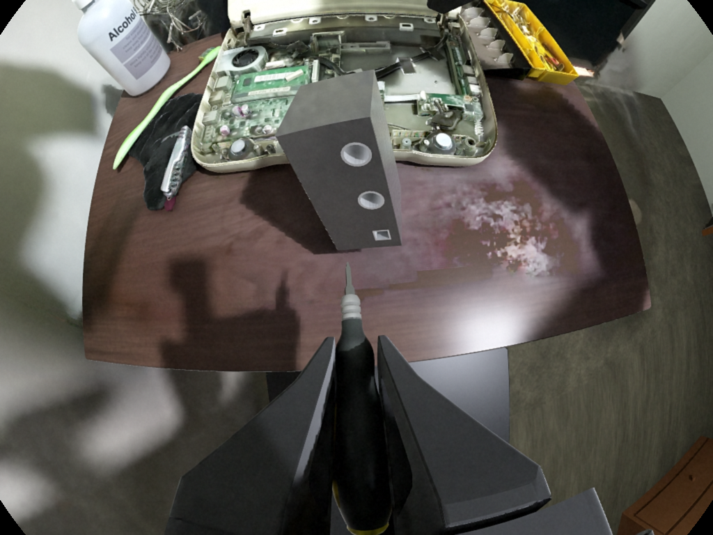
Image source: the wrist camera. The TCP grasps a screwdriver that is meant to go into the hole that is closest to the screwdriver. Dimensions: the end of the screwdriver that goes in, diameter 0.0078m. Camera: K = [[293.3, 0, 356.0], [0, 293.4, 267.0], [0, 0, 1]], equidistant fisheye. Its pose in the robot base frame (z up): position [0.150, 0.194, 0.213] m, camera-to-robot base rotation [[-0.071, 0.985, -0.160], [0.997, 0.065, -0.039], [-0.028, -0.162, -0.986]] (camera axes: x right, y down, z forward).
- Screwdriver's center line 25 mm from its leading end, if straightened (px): (341, 319)
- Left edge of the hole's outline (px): (360, 199)

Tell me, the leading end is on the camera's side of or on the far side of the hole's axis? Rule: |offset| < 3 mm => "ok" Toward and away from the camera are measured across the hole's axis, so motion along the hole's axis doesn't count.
ok
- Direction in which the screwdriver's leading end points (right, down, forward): [-0.07, -0.91, 0.41]
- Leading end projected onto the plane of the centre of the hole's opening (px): (354, 200)
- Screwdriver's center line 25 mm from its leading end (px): (351, 321)
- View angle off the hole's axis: 47 degrees

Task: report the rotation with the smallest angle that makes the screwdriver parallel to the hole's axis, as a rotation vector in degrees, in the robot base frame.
[3, -6, -8]
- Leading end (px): (347, 262)
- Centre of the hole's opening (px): (371, 200)

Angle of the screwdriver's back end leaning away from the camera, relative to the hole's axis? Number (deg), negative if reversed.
5

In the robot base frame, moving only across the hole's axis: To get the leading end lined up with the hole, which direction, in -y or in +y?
+y

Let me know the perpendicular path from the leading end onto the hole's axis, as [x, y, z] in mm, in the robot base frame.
[-0.1, 8.1, 0.4]

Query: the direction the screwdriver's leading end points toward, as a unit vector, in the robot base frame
[-0.96, -0.15, -0.25]
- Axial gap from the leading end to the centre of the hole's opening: 35.0 mm

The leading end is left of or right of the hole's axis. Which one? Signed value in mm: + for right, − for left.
-8.0

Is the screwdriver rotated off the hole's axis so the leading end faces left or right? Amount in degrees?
9 degrees left

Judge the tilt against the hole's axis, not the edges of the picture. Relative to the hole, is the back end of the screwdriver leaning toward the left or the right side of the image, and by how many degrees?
Toward the right side, 9 degrees
